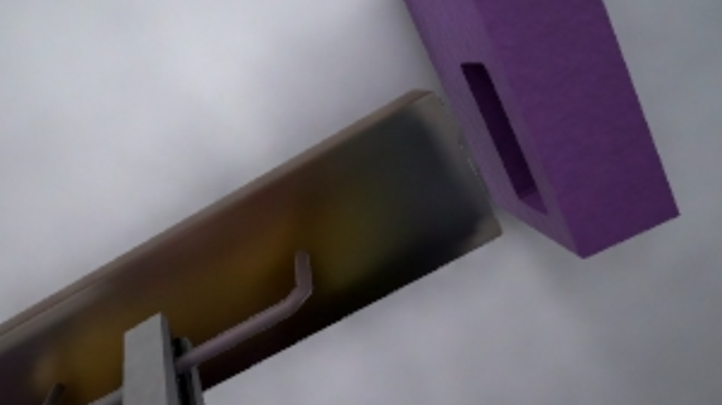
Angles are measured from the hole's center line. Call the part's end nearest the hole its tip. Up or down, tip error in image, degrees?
Up 2°
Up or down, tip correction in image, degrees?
Down 2°
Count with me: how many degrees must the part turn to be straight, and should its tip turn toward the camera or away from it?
2 degrees, toward the camera.
